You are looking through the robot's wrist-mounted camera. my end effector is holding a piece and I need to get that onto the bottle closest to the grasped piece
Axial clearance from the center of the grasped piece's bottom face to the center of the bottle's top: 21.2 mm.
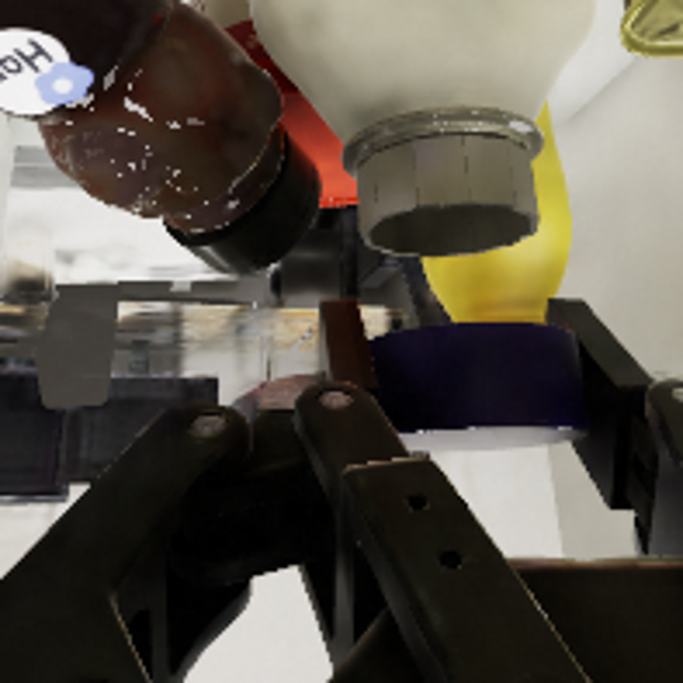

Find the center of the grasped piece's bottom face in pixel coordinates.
[462, 344]
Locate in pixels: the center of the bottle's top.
[448, 232]
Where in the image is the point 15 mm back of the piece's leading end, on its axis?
[471, 429]
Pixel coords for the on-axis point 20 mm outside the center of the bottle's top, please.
[459, 336]
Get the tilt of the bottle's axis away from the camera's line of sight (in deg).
73°
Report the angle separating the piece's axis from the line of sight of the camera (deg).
78°
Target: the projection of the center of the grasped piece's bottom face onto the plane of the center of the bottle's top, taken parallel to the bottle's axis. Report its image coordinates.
[451, 235]
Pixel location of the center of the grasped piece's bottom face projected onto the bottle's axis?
[460, 342]
